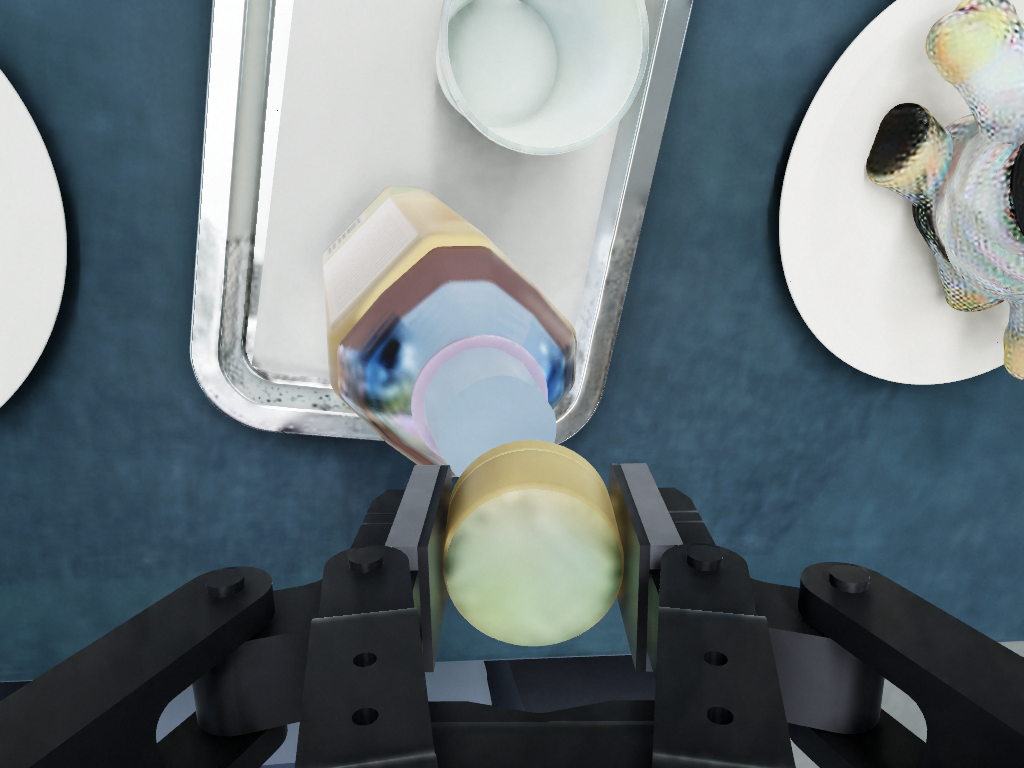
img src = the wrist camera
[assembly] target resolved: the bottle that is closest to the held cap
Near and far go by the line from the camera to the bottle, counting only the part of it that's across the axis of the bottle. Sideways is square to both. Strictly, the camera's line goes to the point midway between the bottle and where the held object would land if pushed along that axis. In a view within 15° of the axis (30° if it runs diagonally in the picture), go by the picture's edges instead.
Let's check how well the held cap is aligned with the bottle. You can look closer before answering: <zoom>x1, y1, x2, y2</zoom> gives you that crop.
<zoom>390, 260, 760, 630</zoom>
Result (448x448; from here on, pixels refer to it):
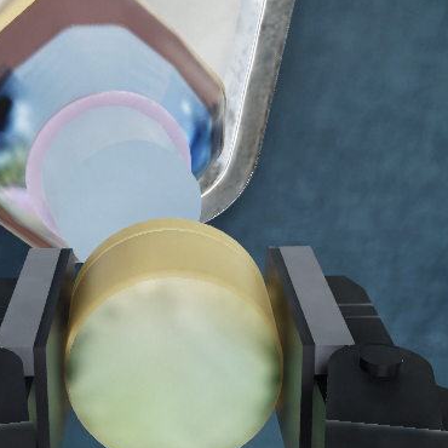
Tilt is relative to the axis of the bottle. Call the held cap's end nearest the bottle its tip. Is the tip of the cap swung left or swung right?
It's swung right.
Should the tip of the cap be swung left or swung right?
It should be swung left.
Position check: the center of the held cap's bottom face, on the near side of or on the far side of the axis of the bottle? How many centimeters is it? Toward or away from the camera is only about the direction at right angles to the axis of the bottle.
0.74 cm to the far side
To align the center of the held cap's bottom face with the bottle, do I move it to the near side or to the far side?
near side
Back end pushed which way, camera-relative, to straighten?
Away from the camera.
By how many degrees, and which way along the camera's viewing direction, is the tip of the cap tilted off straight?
7.0° away from the camera
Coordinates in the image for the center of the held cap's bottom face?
(169, 309)
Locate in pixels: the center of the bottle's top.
(130, 210)
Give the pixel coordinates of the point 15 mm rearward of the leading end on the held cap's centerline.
(171, 355)
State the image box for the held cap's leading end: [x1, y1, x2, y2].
[70, 217, 268, 396]
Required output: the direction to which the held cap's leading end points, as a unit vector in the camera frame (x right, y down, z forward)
[0.00, -0.29, 0.96]
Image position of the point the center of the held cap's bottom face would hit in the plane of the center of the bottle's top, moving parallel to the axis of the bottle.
(137, 247)
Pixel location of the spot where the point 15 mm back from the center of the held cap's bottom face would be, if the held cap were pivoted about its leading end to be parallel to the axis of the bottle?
(193, 356)
